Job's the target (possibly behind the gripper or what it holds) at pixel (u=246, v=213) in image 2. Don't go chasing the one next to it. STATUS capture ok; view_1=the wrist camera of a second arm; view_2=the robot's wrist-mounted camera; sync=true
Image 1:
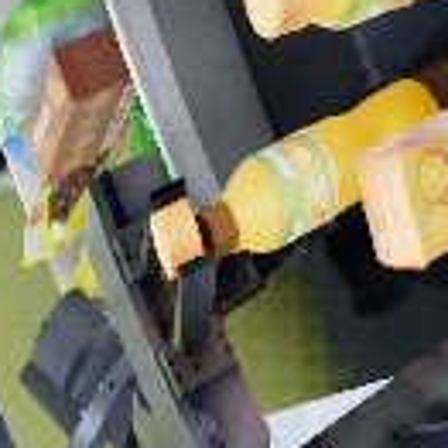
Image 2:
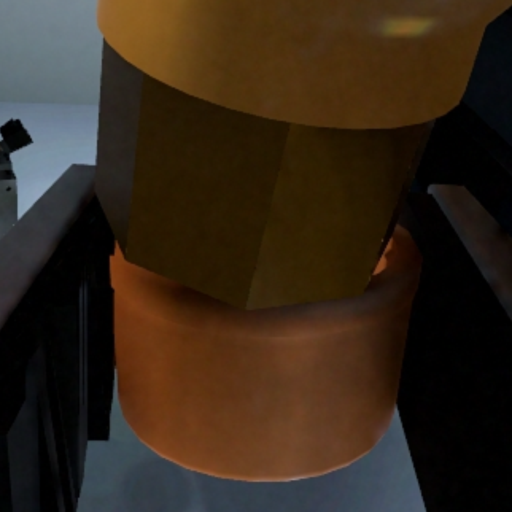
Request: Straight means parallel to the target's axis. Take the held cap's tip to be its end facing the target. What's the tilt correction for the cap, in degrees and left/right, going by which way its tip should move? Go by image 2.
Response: 11° right
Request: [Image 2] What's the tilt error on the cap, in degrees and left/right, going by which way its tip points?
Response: 11° left
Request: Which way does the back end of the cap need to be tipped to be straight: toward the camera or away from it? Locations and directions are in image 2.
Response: The back end needs to be tipped away from the camera.
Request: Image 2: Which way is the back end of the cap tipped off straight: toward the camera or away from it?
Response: The back end is tipped toward the camera.
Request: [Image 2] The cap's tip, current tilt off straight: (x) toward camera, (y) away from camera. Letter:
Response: y
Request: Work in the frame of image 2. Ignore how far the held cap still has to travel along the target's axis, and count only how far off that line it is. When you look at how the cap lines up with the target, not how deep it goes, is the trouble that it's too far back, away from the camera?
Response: Yes
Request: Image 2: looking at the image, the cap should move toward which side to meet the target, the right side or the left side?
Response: the left side
